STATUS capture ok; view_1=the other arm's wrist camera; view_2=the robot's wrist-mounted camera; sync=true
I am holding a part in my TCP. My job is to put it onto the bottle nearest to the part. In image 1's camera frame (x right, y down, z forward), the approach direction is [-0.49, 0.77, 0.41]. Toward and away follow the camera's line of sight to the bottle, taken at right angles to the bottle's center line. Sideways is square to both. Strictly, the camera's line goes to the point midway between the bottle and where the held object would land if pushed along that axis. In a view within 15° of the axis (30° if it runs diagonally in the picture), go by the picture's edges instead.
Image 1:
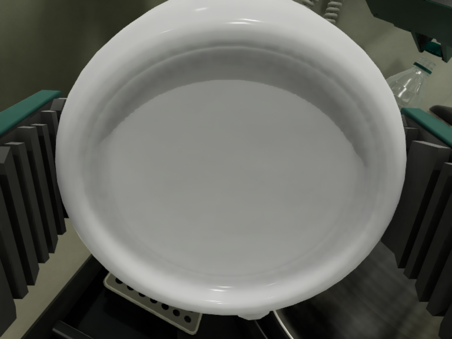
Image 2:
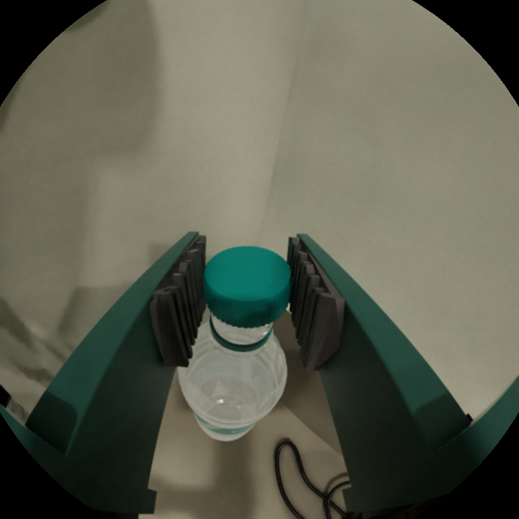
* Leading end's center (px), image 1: (433, 53)
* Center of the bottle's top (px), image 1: (428, 60)
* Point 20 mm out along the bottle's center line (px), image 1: (438, 48)
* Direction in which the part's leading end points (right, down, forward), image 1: [-0.41, 0.84, 0.35]
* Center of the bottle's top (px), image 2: (244, 304)
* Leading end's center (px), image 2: (247, 293)
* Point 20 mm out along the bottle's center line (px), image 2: (251, 268)
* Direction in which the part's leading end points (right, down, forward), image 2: [-0.04, 0.81, 0.59]
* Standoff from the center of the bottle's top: 11.1 mm
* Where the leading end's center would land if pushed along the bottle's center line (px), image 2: (244, 312)
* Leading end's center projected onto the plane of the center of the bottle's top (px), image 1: (427, 59)
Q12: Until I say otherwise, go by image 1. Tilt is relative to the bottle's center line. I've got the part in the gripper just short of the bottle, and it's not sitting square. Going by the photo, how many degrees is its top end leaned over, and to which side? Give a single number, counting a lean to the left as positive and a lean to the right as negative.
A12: 7°
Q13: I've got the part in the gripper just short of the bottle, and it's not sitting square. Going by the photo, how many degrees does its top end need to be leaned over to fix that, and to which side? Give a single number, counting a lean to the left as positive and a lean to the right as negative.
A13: -7°
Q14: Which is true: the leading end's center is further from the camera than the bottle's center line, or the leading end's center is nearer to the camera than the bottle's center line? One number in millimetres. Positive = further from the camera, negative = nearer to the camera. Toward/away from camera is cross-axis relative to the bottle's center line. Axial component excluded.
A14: -4.3
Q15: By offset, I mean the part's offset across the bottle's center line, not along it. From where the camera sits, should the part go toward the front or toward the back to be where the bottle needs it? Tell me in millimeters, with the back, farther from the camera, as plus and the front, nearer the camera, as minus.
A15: +4.3 mm
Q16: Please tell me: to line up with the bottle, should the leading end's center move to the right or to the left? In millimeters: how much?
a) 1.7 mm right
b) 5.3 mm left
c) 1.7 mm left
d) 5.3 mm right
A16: a
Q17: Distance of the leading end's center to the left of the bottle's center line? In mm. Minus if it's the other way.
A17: 1.7
